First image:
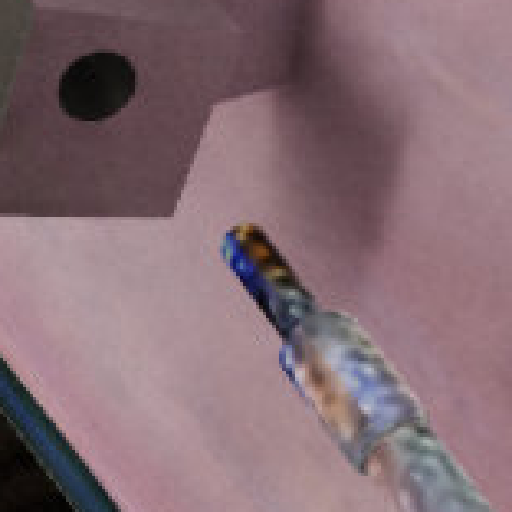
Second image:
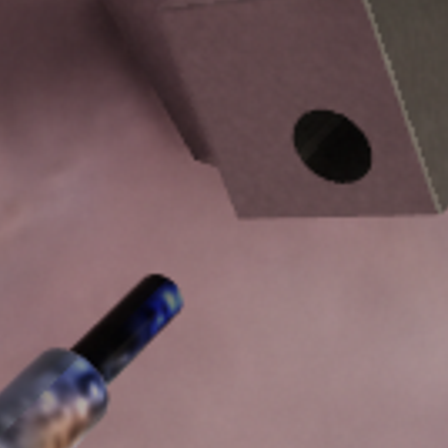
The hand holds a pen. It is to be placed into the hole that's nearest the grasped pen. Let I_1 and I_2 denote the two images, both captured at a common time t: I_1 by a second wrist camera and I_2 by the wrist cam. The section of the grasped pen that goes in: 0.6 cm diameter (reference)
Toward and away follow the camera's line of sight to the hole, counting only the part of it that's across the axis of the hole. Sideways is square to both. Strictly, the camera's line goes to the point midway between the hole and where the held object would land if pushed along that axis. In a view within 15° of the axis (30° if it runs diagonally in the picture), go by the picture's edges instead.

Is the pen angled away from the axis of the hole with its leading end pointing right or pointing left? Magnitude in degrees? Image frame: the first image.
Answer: Right, 1°

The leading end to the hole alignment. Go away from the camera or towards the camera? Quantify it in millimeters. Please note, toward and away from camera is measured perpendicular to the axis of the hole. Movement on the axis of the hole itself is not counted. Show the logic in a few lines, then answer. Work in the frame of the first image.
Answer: The first image: leading end at (239,238), hole at (97,86)
The second image: leading end at (165,291), hole at (331,146)
Let g be the gap along the axis, d the offset away from the first image's camera, and s the offset to the right in the first image
s ≈ 2.4 mm
In the first image it looks 24.3 mm out along the axis: 0.64 g + 0.77 d - 0.01 s = 24.3
In the second image it looks -2.8 mm across the axis (right is positive): -0.98 d + 0.21 s = -2.8
Solving: g = 34.0 mm, d = 3.4 mm
Answer: Towards, 3.4 mm

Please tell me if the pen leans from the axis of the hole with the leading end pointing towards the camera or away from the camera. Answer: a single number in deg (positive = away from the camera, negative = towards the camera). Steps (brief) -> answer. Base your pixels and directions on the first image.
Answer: If it were straight, the pen would be seen about 48° from end-on
It's seen about 49° from end-on
Its rear end leans 49 - 48 = 1° away from the camera, so its leading end points towards the camera
Answer: -1
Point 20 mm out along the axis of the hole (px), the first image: (161,169)
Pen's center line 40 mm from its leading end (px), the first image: (408,464)
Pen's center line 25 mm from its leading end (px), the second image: (46,409)
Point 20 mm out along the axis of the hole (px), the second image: (254,230)
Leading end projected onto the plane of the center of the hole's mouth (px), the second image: (303,145)
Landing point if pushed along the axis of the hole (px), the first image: (123,92)
